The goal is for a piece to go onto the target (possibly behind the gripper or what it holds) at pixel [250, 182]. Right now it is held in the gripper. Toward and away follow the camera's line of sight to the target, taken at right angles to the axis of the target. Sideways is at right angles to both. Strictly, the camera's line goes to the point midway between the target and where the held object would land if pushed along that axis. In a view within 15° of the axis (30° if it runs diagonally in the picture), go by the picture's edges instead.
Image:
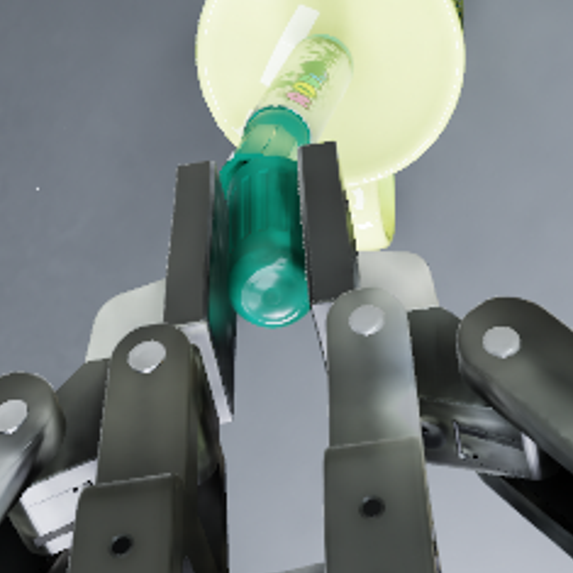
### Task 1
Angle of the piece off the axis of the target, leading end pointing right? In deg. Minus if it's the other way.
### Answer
-13
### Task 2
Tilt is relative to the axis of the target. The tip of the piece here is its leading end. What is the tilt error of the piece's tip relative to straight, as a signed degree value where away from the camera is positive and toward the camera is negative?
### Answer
-4°
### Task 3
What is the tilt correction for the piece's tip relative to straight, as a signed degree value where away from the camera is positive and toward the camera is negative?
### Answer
+4°
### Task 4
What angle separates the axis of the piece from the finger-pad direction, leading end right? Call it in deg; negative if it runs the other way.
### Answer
-1
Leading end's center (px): (273, 195)
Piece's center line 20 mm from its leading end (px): (273, 251)
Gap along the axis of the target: 6.6 mm
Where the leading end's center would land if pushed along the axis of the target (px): (278, 184)
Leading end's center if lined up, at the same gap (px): (244, 193)
